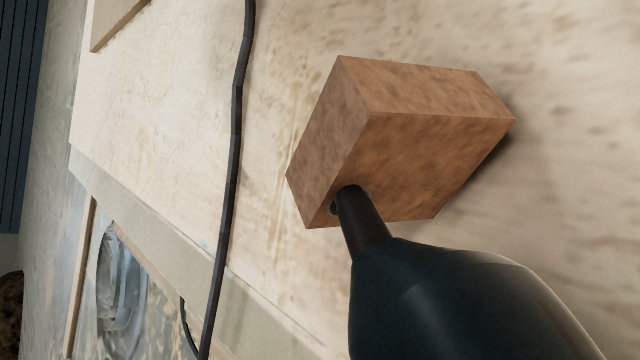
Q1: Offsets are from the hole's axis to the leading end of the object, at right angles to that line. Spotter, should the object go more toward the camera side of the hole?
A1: No
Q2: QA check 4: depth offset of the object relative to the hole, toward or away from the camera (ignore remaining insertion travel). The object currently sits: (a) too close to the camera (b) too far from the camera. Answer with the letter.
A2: a
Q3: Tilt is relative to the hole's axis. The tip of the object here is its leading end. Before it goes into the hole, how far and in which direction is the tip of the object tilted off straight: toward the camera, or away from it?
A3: 5.5° away from the camera
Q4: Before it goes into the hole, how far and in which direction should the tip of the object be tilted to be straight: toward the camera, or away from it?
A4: 5.5° toward the camera
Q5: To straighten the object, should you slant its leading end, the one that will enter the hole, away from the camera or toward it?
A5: toward
